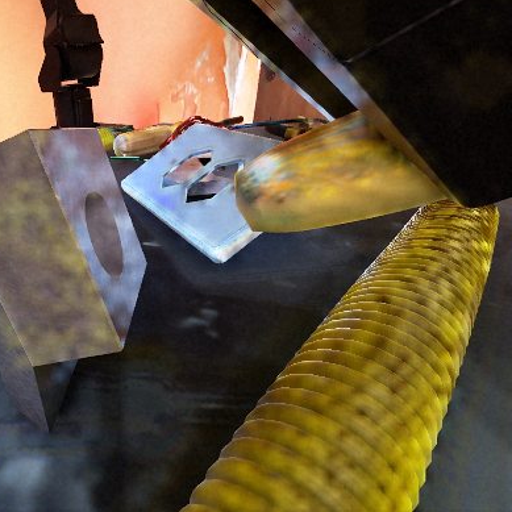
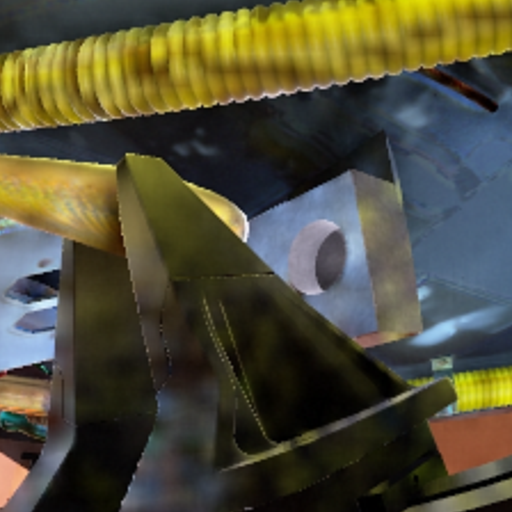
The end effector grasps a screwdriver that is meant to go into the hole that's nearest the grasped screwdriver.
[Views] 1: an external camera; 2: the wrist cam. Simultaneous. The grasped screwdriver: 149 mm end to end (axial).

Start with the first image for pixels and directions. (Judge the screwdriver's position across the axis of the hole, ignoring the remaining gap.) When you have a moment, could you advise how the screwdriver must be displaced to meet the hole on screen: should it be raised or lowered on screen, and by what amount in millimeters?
Raised, 3 mm

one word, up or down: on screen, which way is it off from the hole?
down

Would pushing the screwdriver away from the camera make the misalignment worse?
Yes
